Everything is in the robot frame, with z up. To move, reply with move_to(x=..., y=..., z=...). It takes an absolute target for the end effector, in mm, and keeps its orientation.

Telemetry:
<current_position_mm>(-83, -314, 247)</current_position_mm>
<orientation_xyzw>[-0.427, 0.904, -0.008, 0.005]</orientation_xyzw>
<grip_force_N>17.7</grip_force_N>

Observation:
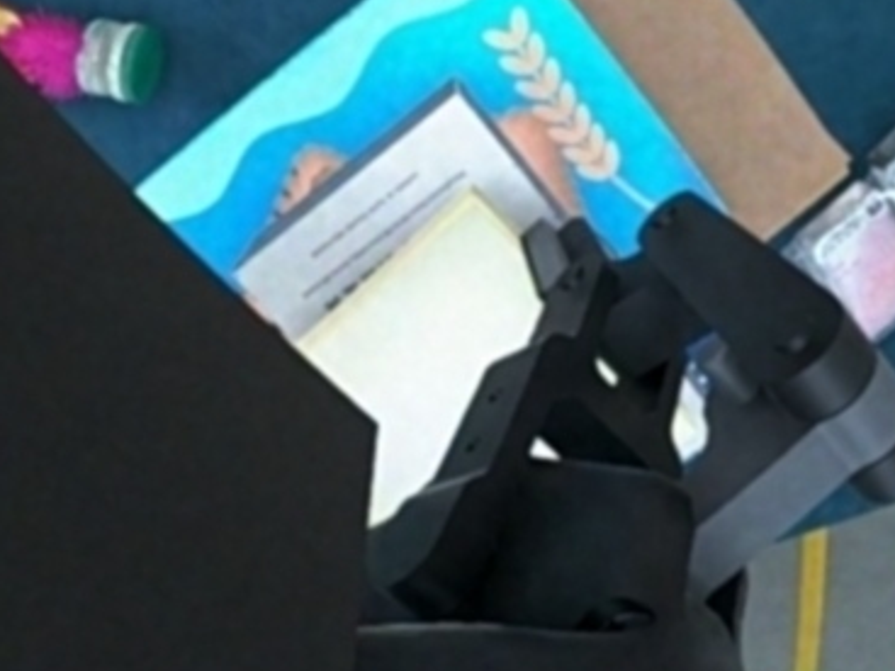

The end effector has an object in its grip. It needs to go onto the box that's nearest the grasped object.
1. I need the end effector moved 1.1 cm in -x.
move_to(x=-94, y=-314, z=247)
